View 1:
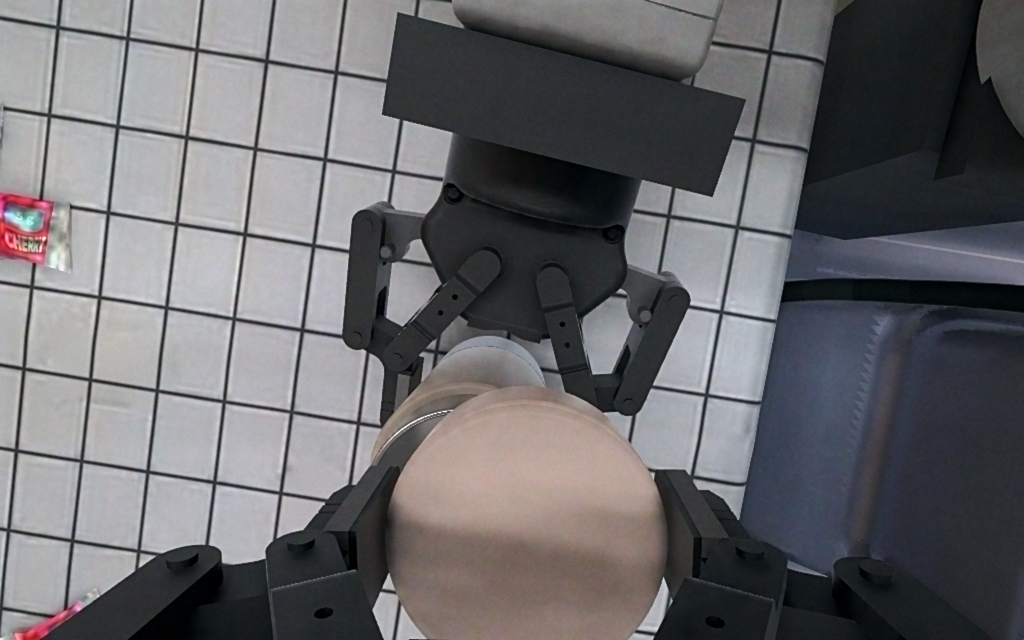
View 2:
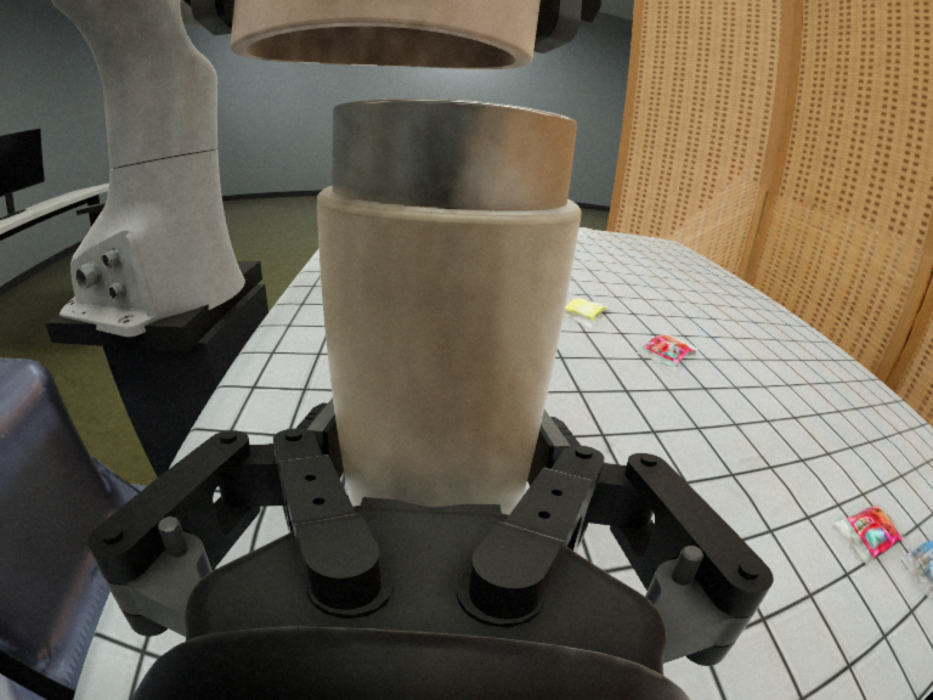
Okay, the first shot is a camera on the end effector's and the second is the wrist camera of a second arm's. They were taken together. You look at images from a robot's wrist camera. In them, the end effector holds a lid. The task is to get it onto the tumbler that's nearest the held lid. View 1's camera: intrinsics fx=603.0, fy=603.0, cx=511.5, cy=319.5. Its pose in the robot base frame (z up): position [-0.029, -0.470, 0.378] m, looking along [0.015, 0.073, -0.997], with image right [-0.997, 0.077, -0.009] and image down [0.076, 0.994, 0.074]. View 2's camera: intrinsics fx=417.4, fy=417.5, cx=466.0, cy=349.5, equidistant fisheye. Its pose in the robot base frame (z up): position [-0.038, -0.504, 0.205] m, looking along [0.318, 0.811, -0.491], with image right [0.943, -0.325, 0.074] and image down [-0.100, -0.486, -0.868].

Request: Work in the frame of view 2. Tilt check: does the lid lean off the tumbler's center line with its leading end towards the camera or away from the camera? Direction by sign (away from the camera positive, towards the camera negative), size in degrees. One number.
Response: 2.6

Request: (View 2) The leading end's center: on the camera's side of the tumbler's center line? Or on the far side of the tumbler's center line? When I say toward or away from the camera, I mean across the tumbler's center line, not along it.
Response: camera's side

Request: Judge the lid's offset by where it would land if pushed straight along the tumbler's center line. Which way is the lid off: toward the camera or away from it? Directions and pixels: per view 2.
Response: Toward the camera, 7 mm.

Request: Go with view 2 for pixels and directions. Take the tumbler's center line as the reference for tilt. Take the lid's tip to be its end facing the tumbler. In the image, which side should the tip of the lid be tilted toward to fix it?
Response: Right

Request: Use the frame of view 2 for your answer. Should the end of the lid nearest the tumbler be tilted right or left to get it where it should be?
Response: right
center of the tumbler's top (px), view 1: [461, 505]
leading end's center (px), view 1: [526, 505]
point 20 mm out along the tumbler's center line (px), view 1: [454, 535]
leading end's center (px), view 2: [381, 51]
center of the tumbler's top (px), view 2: [455, 109]
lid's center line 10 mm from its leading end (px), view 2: [386, 9]
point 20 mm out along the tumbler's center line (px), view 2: [462, 30]
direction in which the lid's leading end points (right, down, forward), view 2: [-0.11, 0.84, 0.52]
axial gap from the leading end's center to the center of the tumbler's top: 0.012 m
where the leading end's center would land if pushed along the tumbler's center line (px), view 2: [378, 104]
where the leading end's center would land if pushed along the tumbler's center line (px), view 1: [525, 489]
